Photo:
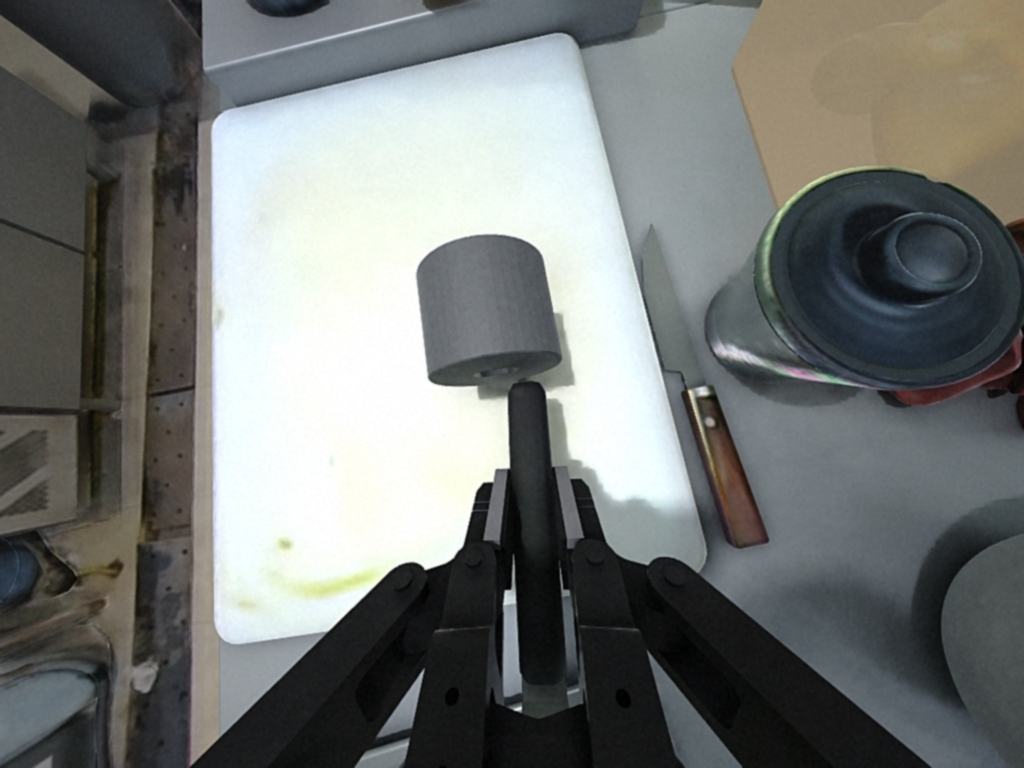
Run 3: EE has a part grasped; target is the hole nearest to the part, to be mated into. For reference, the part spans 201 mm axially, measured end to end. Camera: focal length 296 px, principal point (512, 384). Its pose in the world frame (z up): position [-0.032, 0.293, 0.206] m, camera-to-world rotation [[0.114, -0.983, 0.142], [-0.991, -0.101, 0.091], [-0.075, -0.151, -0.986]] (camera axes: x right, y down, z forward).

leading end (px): (525, 383)
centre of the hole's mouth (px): (496, 372)
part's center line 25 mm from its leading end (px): (529, 437)
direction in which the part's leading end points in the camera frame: [-0.04, -0.91, 0.40]
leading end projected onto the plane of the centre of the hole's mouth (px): (523, 368)

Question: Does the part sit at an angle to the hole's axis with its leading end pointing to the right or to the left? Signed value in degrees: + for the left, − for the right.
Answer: -6.4

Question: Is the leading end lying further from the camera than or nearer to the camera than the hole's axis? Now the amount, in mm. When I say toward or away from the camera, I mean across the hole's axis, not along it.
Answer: 0.5 mm further

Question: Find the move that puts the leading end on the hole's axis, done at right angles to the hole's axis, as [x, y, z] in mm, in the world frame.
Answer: [-3.3, 11.9, 1.1]

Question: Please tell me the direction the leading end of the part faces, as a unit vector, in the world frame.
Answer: [0.95, 0.17, -0.26]

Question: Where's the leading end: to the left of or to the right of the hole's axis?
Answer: right

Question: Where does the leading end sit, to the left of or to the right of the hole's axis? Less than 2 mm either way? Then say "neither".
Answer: right

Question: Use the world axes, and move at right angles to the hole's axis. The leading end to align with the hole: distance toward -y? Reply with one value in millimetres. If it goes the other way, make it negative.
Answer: -11.9

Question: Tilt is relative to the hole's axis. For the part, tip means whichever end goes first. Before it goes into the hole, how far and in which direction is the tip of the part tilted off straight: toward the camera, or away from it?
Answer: 14.8° away from the camera

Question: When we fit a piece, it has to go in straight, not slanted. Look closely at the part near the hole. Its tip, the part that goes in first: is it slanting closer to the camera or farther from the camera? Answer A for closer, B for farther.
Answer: B
